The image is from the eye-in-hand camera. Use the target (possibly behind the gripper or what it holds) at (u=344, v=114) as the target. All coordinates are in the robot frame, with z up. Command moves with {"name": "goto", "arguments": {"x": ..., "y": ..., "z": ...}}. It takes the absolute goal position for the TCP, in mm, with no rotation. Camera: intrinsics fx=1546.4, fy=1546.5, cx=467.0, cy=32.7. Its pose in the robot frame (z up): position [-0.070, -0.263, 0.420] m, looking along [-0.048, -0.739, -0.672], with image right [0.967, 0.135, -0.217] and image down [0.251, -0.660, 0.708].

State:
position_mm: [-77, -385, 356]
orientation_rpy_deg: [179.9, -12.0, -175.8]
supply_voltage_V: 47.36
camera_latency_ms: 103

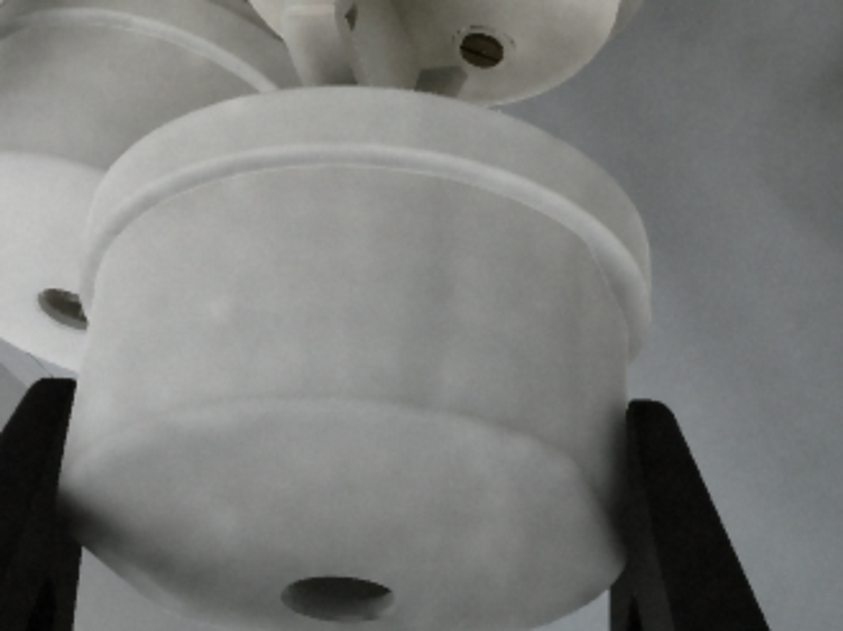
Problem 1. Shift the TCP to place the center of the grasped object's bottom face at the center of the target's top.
{"name": "goto", "arguments": {"x": -84, "y": -383, "z": 342}}

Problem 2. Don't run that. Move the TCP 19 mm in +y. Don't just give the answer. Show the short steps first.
Now at [-77, -385, 356]
Move by [0, 19, 0]
x: -77 + 0 = -77
y: -385 + 19 = -366
z: 356 + 0 = 356
Answer: {"name": "goto", "arguments": {"x": -77, "y": -366, "z": 356}}
